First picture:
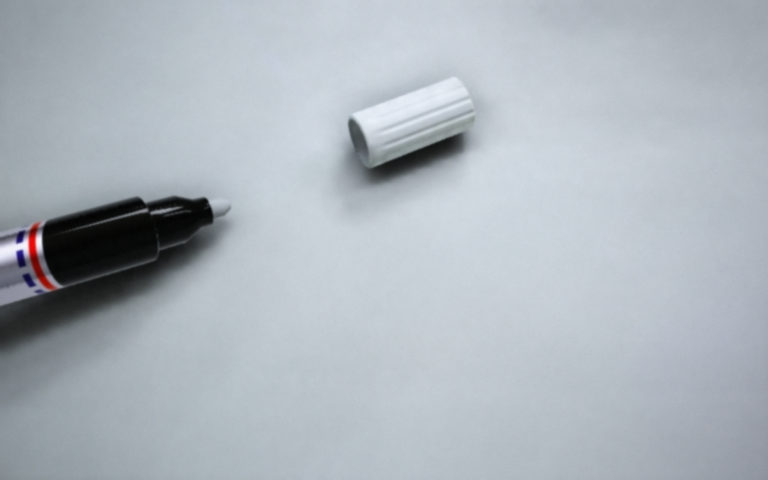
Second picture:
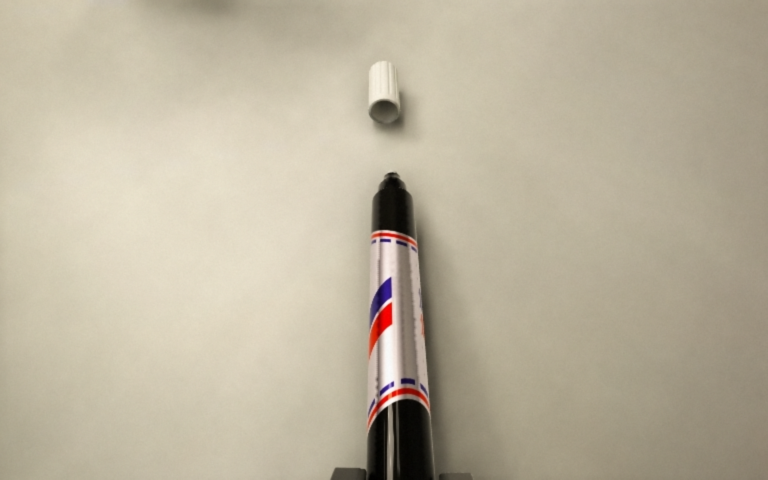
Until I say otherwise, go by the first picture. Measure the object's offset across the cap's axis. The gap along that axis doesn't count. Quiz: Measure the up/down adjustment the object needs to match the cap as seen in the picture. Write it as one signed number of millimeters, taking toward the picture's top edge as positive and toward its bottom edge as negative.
+3 mm

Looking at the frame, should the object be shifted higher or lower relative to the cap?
Higher

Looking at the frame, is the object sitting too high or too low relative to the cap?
Too low

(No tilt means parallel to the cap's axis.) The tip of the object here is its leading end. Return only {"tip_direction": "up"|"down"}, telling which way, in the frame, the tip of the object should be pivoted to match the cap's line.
{"tip_direction": "up"}

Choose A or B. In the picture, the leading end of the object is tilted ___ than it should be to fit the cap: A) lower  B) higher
A

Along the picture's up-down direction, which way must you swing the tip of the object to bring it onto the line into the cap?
Upward

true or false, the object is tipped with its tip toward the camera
false

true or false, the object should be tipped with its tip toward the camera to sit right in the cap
true

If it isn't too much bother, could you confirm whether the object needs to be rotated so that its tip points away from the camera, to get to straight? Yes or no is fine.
No
